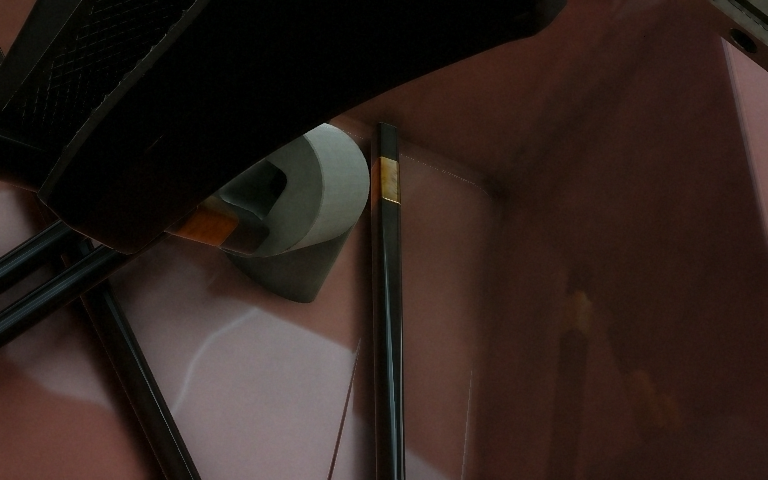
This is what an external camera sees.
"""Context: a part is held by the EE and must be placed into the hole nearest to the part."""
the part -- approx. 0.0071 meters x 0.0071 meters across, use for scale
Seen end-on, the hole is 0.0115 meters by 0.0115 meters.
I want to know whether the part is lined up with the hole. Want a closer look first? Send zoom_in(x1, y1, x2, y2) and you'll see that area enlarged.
zoom_in(80, 120, 400, 440)
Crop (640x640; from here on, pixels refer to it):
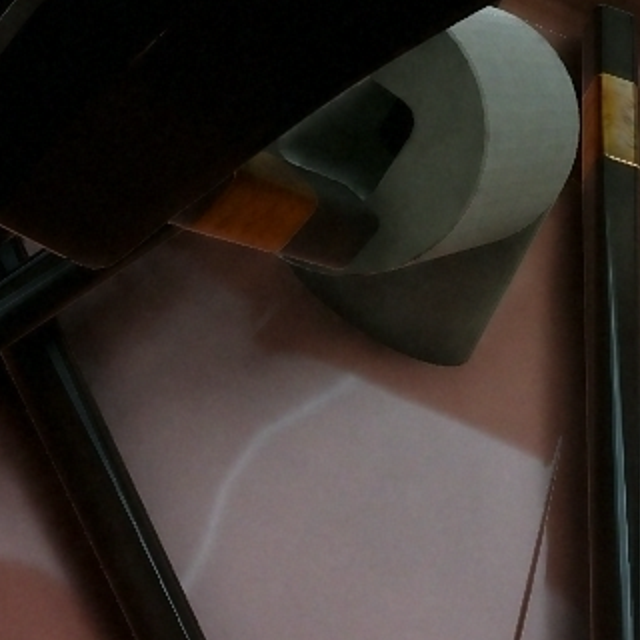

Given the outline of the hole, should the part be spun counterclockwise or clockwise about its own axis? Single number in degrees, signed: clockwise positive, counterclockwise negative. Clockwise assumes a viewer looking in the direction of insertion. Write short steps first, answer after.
Across its leading end, its midline runs from (316, 253) to (363, 199)
Matched to the hole, that would run from (319, 256) to (360, 197)
So it's rolled about 6° clockwise
So: -6

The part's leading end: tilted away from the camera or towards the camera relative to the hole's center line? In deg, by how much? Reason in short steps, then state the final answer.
Leading end at (340, 226)
20 mm back along its center line: (264, 201)
If it were straight, that would be at (273, 239)
The difference has a component of 5.7 px away from the camera
At about 10.76 px/mm, that's 5.7 / 10.76 = 0.5 mm
Its back end leans asin(0.5 / 20) = 1° that way, so its leading end points towards the camera
So: 1 degree towards

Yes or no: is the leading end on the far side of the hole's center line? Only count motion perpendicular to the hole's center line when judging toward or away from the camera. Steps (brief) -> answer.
Leading end at (340, 226), hole at (344, 130)
Gap along the axis ≈ 0.7 mm
Pushed straight in, it lands at (342, 226)
Its miss has a component of 14.5 px away from the camera
Scale that way ≈ 9.85 px/mm
Offset = 14.5 / 9.85 = 1.5 mm
So: Yes

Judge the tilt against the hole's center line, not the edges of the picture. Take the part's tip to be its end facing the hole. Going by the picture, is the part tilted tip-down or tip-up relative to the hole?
tip-down

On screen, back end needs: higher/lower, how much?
Lower, 10°
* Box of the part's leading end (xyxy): [292, 176, 388, 277]
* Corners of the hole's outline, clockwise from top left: (329, 48), (423, 114), (360, 212), (266, 145)
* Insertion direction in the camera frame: [0.18, -0.06, 0.98]
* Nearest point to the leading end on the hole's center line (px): (342, 130)
